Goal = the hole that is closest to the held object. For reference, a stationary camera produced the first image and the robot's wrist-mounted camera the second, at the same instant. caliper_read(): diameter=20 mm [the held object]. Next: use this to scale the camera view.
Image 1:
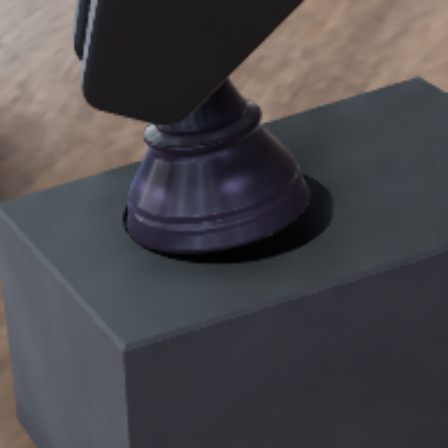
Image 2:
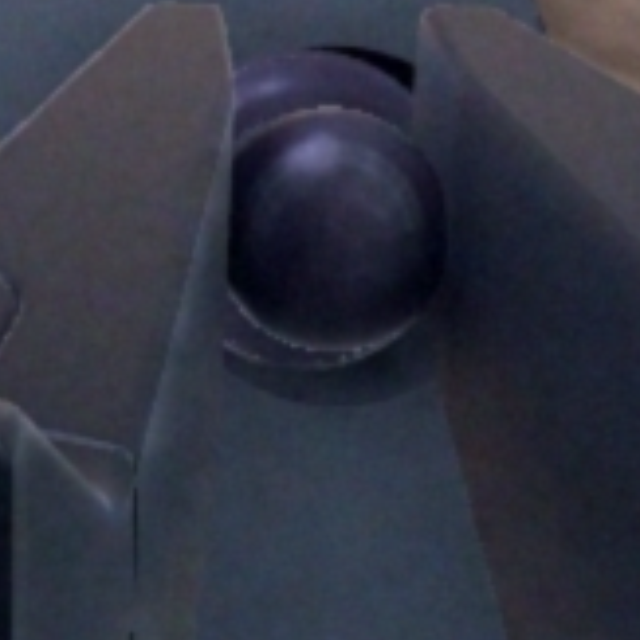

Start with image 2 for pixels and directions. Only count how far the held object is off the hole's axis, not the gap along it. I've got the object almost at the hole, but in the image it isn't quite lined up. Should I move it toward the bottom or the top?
bottom

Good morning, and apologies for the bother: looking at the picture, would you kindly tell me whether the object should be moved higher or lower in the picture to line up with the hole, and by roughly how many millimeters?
Lower, by 1.4 mm

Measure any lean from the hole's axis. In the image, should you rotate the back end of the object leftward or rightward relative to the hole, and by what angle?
Leftward, 4.3°

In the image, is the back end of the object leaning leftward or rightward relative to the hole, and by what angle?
Rightward, 4.3°

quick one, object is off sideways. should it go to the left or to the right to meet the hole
to the right

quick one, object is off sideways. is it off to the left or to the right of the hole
to the left

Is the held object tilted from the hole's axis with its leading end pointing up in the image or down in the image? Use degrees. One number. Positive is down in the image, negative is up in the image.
+6.7

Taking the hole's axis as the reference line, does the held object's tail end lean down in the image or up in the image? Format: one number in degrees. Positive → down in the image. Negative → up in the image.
-6.7
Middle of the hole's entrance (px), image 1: (226, 211)
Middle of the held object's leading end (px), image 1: (216, 211)
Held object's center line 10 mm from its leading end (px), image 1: (203, 131)
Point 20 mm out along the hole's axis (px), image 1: (224, 50)
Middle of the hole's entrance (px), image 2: (334, 224)
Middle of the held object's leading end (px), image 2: (303, 206)
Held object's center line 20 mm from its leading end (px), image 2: (323, 222)
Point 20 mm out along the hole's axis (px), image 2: (333, 288)
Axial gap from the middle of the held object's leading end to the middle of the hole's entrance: 1.3 mm
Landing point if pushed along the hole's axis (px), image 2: (303, 203)
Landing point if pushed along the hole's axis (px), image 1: (216, 221)

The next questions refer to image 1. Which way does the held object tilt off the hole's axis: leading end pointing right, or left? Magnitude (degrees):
7.2° right
